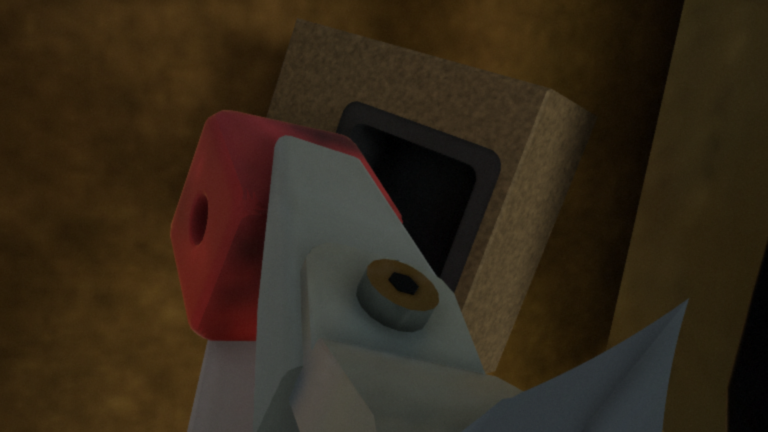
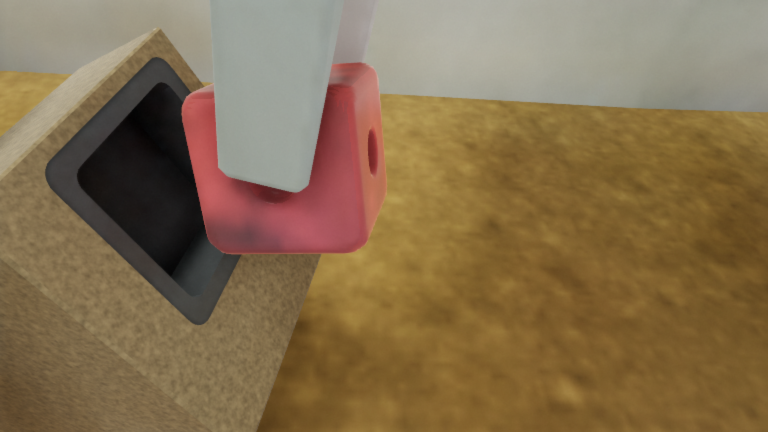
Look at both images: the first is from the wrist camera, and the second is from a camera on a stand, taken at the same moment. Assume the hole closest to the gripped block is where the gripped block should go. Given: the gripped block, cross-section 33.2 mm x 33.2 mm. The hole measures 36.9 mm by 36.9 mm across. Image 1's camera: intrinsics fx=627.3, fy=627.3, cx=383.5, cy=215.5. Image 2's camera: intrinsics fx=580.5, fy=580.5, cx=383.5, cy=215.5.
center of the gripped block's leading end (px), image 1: (350, 237)
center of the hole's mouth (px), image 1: (386, 218)
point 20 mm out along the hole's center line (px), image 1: (328, 212)
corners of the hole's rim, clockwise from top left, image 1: (354, 120), (480, 168), (420, 328), (307, 260)
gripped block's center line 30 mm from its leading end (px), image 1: (214, 221)
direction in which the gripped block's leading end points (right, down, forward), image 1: [0.83, 0.12, 0.54]
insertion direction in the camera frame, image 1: [0.59, 0.06, 0.81]
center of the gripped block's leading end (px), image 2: (224, 157)
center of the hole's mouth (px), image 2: (179, 187)
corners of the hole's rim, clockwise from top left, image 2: (162, 76), (255, 194), (197, 303), (70, 177)
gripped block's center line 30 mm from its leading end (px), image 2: (358, 152)
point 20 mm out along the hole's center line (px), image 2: (248, 163)
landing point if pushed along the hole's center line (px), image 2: (185, 171)
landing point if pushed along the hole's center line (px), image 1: (382, 239)

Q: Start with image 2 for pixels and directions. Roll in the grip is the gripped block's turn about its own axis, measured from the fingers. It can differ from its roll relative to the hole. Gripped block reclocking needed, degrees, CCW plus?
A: +2.4°

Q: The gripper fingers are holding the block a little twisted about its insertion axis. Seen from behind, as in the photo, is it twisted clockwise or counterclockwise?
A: Clockwise

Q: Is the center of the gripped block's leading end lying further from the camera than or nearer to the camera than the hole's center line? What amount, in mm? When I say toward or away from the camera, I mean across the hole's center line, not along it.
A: further, 3.7 mm

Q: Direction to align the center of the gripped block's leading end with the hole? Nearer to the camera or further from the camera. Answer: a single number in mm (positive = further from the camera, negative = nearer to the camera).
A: -3.7

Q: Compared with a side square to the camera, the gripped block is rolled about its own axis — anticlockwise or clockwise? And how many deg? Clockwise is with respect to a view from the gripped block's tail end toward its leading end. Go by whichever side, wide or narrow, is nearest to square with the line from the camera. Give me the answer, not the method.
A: anticlockwise, 16.3°

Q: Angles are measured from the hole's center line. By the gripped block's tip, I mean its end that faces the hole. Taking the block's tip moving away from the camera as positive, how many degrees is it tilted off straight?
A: -13.1°

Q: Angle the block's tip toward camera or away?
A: away

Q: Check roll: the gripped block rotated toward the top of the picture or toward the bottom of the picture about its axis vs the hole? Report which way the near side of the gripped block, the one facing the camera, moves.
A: up

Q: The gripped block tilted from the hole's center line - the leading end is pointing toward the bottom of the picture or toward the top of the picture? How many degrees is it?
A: up, 16.4°

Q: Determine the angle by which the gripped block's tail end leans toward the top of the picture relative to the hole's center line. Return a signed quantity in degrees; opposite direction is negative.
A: -16.4

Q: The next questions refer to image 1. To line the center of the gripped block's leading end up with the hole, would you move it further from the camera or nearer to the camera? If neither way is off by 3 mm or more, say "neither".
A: neither
